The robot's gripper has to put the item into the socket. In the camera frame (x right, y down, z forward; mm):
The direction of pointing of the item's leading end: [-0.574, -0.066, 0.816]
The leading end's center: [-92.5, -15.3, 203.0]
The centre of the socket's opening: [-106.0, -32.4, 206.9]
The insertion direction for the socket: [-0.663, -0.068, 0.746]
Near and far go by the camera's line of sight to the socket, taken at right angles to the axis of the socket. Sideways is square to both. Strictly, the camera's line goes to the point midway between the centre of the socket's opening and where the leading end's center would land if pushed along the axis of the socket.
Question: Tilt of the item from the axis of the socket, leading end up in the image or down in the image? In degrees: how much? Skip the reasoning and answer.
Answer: 1° down
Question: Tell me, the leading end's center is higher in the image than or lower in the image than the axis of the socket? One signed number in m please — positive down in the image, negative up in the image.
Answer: 0.0172
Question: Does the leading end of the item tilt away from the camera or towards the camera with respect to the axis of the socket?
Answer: away
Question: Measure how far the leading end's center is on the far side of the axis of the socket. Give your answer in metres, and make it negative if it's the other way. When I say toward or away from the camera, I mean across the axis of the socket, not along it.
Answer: 0.0051
